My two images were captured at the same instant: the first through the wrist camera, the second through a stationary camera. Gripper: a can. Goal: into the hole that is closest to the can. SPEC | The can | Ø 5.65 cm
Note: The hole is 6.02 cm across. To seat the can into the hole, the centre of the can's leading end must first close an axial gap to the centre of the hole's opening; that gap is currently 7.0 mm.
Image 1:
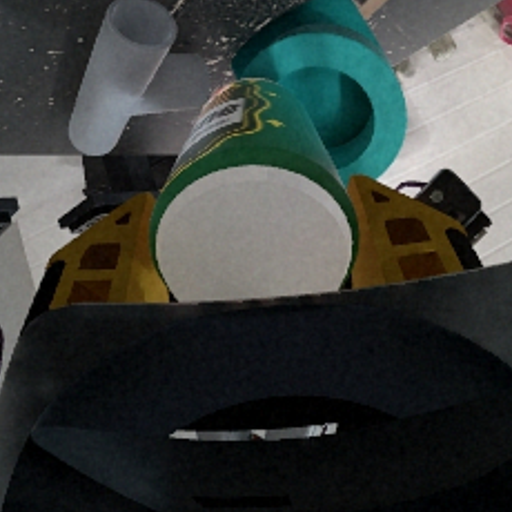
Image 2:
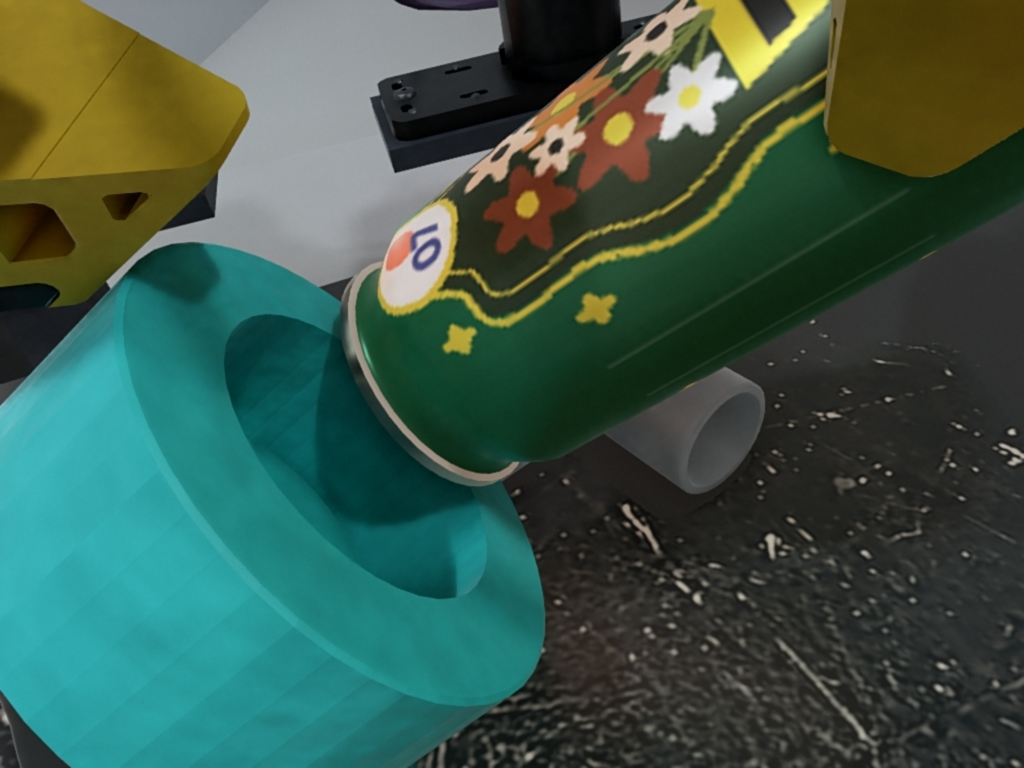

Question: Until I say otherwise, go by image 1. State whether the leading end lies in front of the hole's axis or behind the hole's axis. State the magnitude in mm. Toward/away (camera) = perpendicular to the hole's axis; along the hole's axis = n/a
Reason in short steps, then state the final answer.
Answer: Image 1: leading end at (253, 127), hole at (318, 122)
Image 2: leading end at (436, 373), hole at (369, 447)
Let g be the gap along the axis, d the offset away from image 1's camera, and s the offset to the right in image 1
s ≈ -30.2 mm
In image 1 it looks 9.8 mm out along the axis: 0.37 g + 0.91 d + 0.18 s = 9.8
In image 2 it looks 20.6 mm out along the axis: 0.9 g + 0.15 d - 0.41 s = 20.6
Solving: g = 6.8 mm, d = 14.0 mm
Answer: 14.0 mm behind

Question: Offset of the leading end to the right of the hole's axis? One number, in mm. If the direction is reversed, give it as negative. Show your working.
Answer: Leading end at (253, 127), hole at (318, 122)
Gap along the axis ≈ 7.0 mm
Pushed straight in, it lands at (256, 122)
Its miss has a component of 56.5 px to the left
Scale that way ≈ 1.87 px/mm
Offset = 56.5 / 1.87 = 30.2 mm
Answer: -30.2

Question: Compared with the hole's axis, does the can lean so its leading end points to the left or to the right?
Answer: left

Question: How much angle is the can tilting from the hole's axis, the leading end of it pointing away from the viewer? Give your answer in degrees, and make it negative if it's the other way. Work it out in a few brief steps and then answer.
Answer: If it were straight, the can would be seen about 26° from end-on
It's seen about 16° from end-on
Its rear end leans 26 - 16 = 10° toward the viewer, so its leading end points away from the viewer
Answer: 10

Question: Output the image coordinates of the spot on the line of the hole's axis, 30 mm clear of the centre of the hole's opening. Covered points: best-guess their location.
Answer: (312, 145)

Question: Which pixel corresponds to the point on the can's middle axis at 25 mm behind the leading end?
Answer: (253, 142)

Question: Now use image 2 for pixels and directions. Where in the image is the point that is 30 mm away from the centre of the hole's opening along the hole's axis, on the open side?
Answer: (496, 338)

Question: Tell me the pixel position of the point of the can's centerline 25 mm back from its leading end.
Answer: (525, 313)

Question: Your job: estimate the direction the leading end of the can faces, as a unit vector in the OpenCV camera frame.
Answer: [-0.75, 0.47, 0.46]

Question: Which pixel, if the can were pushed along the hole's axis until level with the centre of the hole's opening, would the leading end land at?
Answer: (412, 393)

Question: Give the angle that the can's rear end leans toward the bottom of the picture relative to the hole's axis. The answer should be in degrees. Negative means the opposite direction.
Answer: 6

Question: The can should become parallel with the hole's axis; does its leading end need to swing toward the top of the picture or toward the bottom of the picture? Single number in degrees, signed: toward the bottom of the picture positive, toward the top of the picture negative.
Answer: 6
